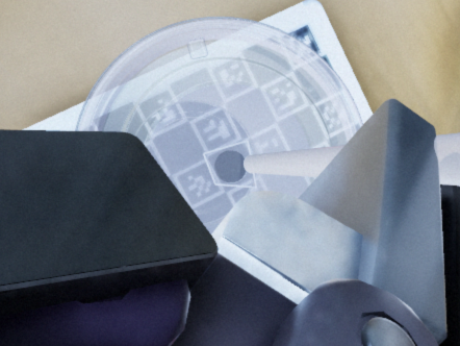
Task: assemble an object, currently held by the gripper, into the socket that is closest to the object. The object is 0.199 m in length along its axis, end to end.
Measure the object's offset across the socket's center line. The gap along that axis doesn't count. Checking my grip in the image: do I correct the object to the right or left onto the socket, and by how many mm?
Left, 2.7 mm

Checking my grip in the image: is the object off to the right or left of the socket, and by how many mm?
Right, 2.7 mm

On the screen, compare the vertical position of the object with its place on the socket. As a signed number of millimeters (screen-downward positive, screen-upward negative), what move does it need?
+0.6 mm

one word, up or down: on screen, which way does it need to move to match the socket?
down

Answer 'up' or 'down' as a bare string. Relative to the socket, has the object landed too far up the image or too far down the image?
up
